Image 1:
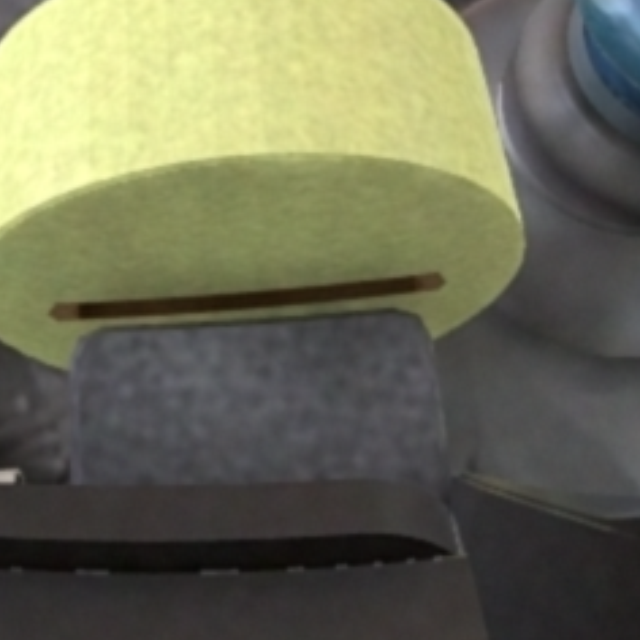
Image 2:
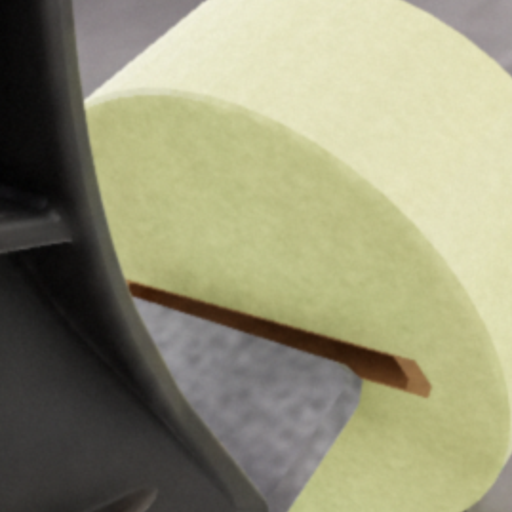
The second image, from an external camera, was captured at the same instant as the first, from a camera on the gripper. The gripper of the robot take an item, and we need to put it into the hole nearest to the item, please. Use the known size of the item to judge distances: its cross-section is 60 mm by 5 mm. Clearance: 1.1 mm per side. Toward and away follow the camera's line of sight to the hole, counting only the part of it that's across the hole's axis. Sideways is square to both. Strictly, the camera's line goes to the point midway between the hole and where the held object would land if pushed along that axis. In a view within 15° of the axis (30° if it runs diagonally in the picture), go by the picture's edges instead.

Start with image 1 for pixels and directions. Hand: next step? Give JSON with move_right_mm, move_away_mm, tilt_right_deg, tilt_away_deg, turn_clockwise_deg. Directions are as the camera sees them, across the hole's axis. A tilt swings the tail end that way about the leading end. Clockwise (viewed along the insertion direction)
{"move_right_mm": 0.1, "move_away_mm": 6.2, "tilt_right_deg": 1, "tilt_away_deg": -5, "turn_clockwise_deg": -1}
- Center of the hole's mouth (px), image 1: (248, 300)
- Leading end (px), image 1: (249, 318)
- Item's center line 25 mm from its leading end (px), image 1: (261, 465)
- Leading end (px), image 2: (224, 325)
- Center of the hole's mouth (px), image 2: (252, 330)
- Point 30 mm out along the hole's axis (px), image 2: (149, 450)
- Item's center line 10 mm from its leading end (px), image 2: (191, 368)
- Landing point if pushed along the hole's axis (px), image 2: (244, 303)
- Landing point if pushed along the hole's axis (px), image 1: (246, 286)
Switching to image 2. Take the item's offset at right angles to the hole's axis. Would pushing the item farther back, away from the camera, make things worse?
No
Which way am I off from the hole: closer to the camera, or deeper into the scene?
Closer to the camera.
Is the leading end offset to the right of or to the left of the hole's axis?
Left
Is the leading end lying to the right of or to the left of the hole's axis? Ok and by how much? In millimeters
Left, 4.2 mm
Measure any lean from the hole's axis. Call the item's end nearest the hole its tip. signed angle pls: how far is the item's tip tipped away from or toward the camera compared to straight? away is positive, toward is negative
-5°
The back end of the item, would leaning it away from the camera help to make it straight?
No
